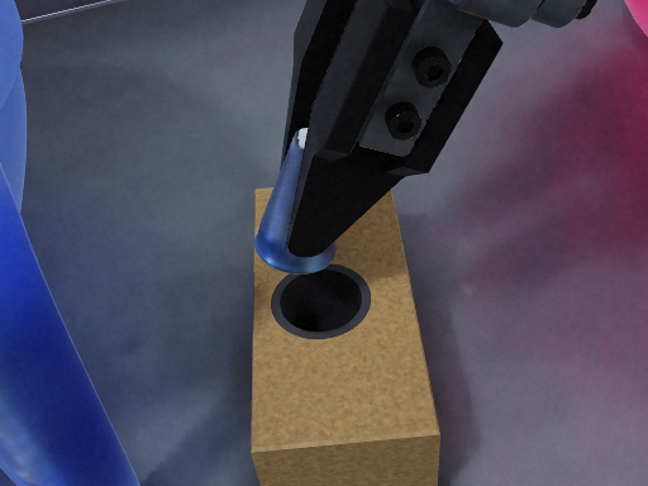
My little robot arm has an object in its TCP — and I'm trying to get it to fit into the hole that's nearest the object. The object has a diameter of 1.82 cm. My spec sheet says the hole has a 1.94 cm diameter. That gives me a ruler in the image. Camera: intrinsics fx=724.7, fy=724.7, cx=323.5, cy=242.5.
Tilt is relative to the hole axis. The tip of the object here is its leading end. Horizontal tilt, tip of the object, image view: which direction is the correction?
Right
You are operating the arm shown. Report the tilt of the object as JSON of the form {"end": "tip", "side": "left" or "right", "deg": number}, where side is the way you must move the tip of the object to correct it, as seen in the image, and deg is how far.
{"end": "tip", "side": "right", "deg": 13}
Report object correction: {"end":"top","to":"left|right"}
{"end":"top","to":"left"}
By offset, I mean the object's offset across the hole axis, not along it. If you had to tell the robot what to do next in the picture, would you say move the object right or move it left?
I'd say move it right.
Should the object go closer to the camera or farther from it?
Closer
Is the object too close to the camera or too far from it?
Too far
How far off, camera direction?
1.9 mm too far from the camera.
